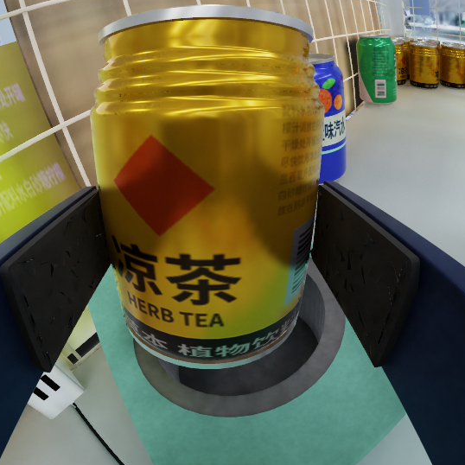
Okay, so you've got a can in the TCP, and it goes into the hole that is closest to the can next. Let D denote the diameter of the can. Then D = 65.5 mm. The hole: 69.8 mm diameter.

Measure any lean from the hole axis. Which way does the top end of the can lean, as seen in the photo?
Right
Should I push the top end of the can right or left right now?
Left
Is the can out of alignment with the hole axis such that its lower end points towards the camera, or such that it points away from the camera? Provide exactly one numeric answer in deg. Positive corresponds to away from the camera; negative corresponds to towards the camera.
-8.4
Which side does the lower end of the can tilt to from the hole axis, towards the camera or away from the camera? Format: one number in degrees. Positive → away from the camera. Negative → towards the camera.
-8.4
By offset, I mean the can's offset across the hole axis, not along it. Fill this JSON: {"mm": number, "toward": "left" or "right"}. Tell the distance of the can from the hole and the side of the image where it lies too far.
{"mm": 7.4, "toward": "left"}
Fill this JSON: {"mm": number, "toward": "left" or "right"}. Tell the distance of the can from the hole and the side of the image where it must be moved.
{"mm": 7.4, "toward": "right"}
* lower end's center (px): (211, 300)
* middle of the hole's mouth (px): (235, 313)
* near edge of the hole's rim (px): (262, 390)
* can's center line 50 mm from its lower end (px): (208, 168)
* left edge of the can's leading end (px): (124, 309)
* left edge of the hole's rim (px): (150, 337)
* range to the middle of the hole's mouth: 12.3 cm
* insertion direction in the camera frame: [0.21, 0.80, 0.56]
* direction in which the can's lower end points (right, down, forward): [0.01, 0.91, 0.41]
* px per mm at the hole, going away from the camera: 2.0
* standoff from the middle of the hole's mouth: 9.5 mm
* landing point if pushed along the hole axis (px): (216, 315)
